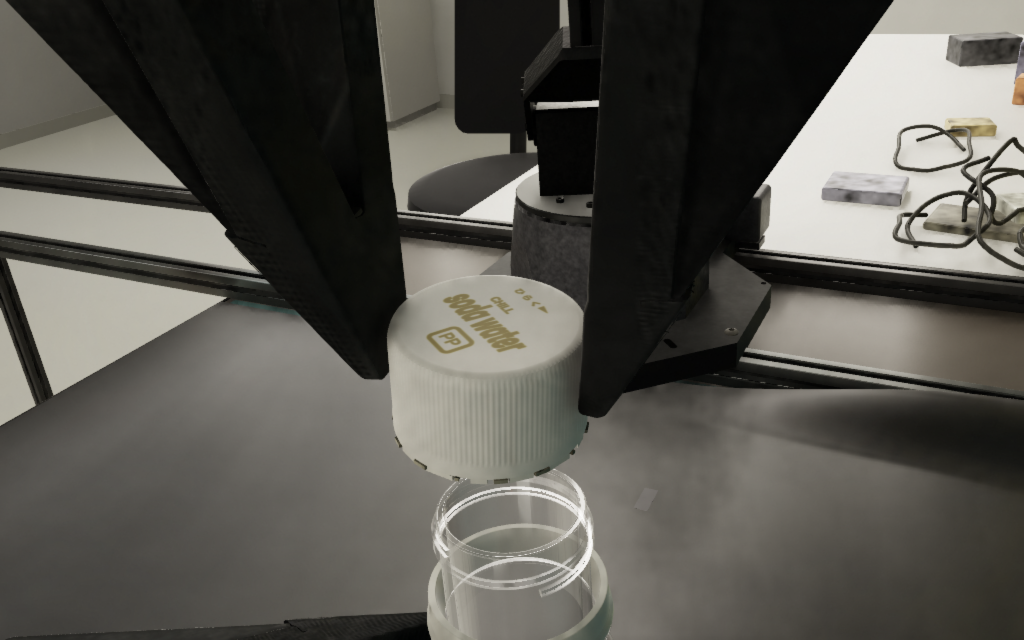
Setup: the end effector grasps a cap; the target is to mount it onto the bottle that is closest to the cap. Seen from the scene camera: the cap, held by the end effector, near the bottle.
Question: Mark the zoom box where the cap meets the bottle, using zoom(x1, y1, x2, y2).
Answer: zoom(280, 190, 730, 640)
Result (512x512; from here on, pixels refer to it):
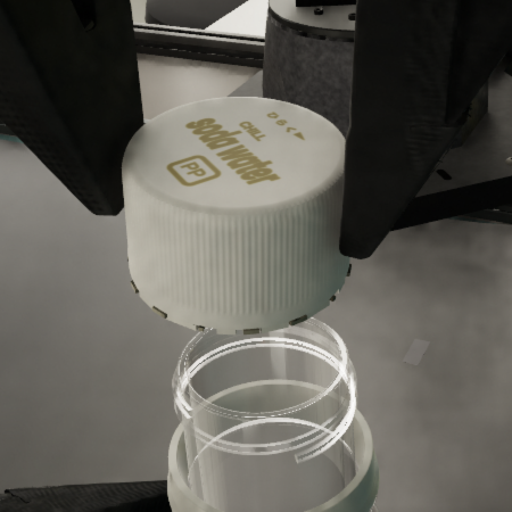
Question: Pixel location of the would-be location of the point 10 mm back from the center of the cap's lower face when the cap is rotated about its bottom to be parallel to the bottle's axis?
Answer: [233, 197]
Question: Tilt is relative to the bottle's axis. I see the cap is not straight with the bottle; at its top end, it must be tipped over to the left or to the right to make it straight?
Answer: It must be tipped to the left.
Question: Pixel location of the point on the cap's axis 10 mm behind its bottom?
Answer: [238, 201]
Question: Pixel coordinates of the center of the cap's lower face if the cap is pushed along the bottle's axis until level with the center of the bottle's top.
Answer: [248, 347]
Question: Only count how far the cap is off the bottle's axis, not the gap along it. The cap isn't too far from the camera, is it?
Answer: Yes, it is.
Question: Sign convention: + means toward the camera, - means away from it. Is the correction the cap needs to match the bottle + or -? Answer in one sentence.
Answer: The correction is +.
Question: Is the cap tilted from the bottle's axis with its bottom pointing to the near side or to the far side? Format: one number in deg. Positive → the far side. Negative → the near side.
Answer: 6
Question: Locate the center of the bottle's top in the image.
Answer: [262, 360]
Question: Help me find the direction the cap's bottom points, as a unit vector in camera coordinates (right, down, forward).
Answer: [0.00, 0.85, 0.53]
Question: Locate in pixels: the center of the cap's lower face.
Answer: [239, 260]
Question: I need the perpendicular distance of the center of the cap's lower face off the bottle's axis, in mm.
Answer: 3.8
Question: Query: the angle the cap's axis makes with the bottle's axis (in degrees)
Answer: 7
